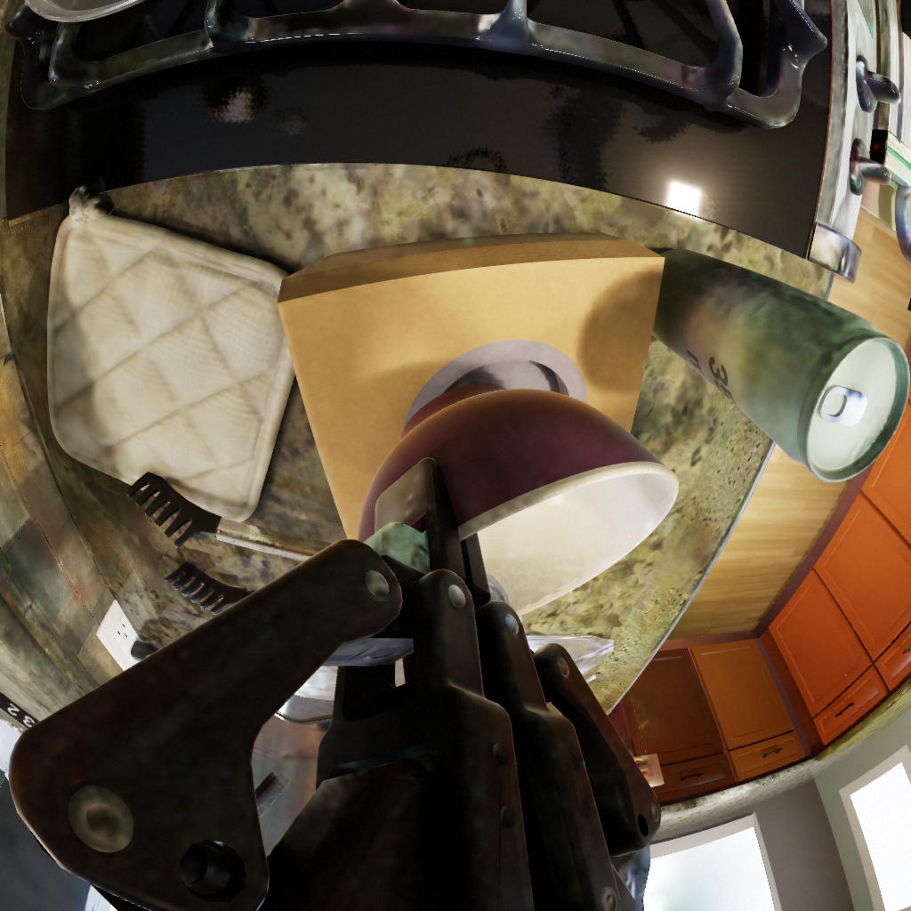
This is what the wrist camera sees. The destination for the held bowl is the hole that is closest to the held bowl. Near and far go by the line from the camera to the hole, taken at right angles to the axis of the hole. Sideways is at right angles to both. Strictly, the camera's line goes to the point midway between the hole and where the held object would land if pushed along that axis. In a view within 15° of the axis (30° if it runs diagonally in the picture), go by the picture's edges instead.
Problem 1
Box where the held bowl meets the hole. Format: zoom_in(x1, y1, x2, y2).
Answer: zoom_in(200, 190, 590, 580)
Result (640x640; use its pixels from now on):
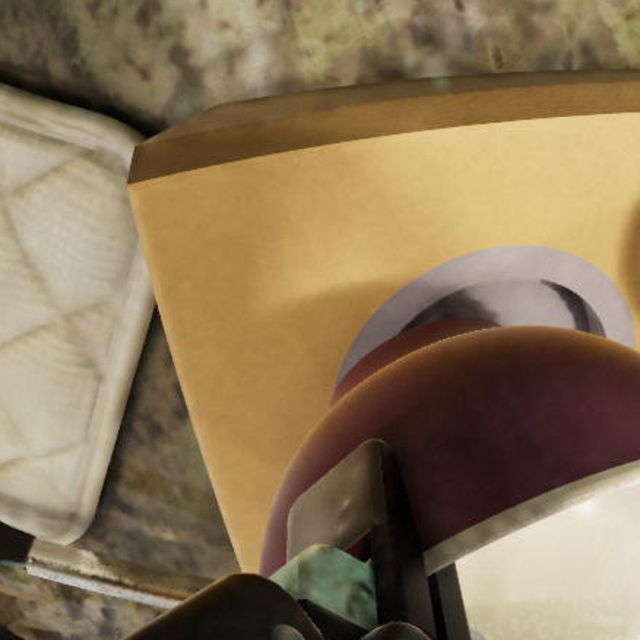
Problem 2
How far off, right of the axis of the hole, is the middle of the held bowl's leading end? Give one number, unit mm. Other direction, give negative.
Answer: -14.6
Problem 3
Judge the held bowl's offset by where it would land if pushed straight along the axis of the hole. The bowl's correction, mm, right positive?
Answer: 14.6 mm
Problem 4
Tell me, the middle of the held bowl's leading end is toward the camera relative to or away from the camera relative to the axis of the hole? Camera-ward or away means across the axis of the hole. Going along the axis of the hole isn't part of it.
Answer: Toward
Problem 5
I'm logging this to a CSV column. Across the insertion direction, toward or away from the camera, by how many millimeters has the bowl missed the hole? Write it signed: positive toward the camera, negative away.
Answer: 17.7
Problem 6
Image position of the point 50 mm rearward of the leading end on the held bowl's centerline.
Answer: [514, 572]
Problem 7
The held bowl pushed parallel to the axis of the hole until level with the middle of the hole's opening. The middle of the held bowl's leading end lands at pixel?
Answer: [418, 375]
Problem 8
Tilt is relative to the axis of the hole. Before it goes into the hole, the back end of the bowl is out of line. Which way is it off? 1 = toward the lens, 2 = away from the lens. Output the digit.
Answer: 2
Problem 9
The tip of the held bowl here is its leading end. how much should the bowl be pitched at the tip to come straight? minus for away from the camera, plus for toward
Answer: -14°
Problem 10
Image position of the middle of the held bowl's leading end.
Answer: [429, 395]
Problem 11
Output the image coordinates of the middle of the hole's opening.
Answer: [493, 392]
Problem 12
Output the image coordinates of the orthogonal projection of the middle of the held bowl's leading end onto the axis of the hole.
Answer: [505, 413]
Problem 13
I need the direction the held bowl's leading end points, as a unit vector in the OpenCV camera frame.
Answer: [-0.35, -0.76, 0.54]
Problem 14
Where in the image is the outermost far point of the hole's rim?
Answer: [531, 468]
